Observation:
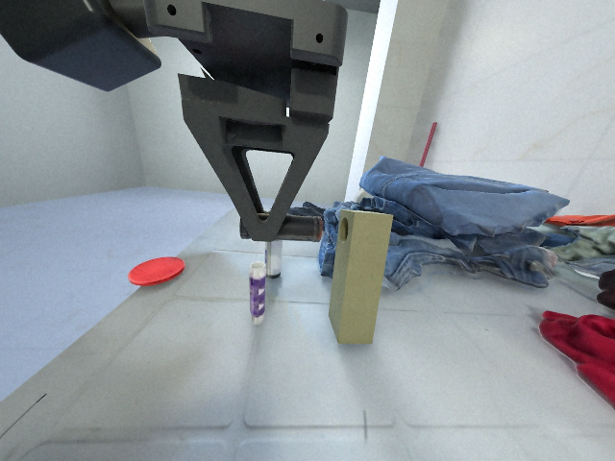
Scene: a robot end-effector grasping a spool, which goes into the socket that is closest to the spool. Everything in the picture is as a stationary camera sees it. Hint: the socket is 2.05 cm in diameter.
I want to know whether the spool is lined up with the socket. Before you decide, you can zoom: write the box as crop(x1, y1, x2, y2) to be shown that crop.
crop(210, 150, 370, 310)
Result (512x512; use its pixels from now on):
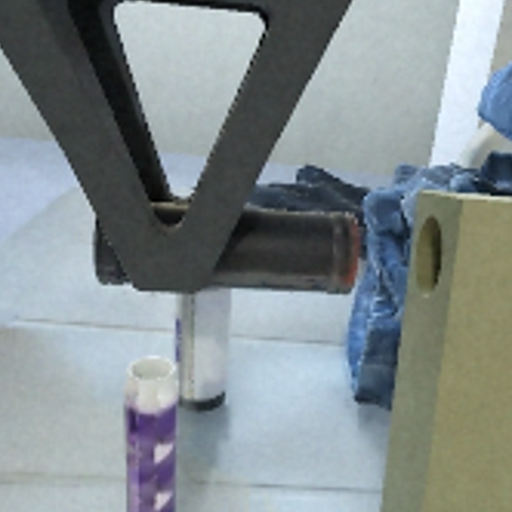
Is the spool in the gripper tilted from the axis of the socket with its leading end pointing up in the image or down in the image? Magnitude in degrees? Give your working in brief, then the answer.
Leading end at (350, 254)
50 mm back along its center line: (135, 243)
If it were straight, that would be at (136, 239)
The difference has a component of 4.0 px down in the image
At about 4.34 px/mm, that's 4.0 / 4.34 = 0.9 mm
Its rear end leans asin(0.9 / 50) = 1° that way, so its leading end points up in the image
Answer: Up, 1°
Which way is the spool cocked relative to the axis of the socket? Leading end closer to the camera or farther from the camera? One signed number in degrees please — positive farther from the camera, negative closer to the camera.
1
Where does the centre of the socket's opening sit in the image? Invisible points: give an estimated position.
(428, 256)
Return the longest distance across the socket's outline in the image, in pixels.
81 px
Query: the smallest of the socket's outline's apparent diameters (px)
26 px
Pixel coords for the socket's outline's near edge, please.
(442, 257)
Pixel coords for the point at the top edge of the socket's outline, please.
(431, 215)
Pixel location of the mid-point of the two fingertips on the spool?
(174, 274)
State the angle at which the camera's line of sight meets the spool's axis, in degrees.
79°
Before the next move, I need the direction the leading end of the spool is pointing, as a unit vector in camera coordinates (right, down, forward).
[0.99, 0.05, 0.13]
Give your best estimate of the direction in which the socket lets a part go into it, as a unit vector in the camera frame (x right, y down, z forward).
[0.99, 0.07, 0.12]
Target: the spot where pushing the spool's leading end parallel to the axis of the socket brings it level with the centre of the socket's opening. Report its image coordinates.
(433, 260)
